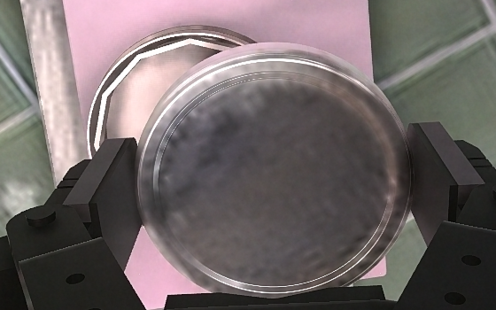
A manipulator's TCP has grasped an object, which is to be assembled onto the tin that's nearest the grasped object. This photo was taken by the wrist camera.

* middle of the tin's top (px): (196, 142)
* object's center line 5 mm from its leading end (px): (273, 182)
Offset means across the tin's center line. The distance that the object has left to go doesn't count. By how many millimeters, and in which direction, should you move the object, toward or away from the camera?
4 mm away from the camera
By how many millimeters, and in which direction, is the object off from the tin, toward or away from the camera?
4 mm toward the camera
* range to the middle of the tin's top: 18.3 cm
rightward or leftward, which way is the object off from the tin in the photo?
rightward
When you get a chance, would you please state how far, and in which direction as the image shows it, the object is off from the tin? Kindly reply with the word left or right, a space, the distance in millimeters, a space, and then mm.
right 22 mm
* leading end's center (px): (273, 173)
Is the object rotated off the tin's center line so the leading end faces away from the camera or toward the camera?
toward
